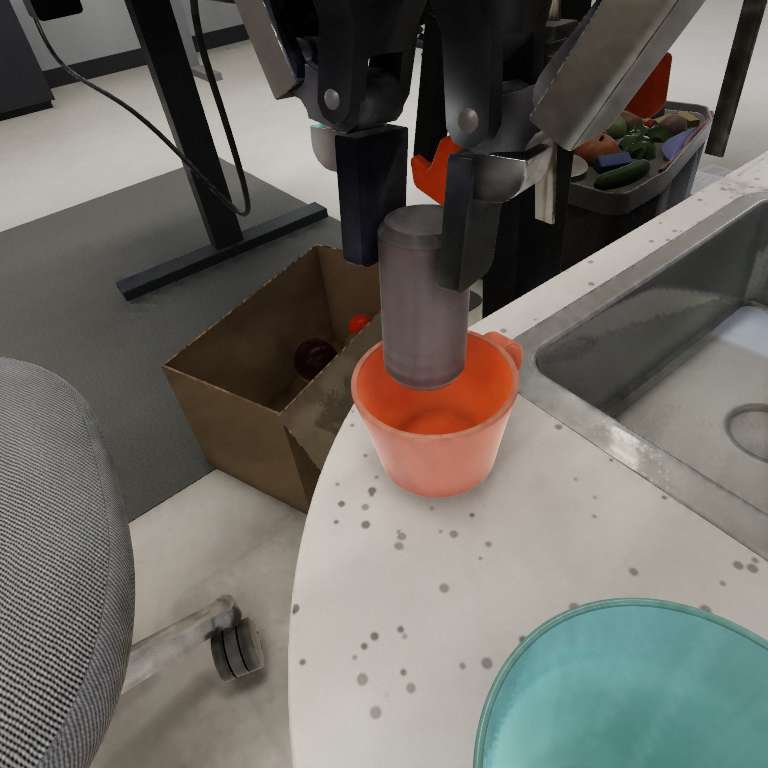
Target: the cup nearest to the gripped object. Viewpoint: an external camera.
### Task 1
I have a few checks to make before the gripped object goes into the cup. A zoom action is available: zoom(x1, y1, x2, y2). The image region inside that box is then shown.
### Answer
zoom(210, 230, 580, 600)
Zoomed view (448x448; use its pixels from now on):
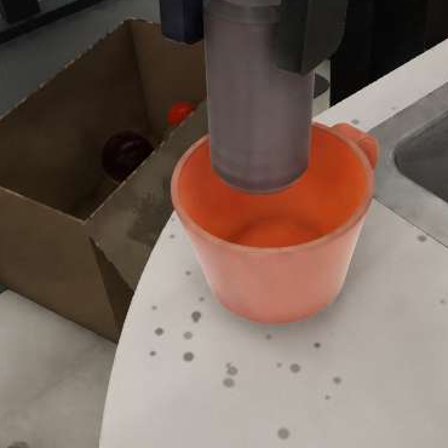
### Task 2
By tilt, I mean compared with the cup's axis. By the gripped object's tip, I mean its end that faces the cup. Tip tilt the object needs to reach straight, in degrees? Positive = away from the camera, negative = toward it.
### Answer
+5°
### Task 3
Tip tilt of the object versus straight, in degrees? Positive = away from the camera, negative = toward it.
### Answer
-5°
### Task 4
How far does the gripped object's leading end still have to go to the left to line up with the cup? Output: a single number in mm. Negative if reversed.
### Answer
-3.1
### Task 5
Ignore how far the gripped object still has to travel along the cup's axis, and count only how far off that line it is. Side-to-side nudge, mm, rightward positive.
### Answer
3.1 mm
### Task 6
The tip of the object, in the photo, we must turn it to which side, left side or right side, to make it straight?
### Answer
right
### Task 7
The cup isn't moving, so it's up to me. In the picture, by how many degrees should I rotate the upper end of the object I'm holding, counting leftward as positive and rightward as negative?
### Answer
3°
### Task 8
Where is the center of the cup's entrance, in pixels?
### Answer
(270, 177)
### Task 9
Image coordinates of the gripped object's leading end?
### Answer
(259, 169)
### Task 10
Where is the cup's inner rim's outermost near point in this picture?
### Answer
(275, 247)
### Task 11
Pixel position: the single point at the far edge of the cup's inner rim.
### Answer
(266, 120)
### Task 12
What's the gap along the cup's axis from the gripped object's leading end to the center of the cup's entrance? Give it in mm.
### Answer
2.8 mm
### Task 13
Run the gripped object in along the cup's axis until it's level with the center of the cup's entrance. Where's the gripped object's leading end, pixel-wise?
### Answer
(259, 176)
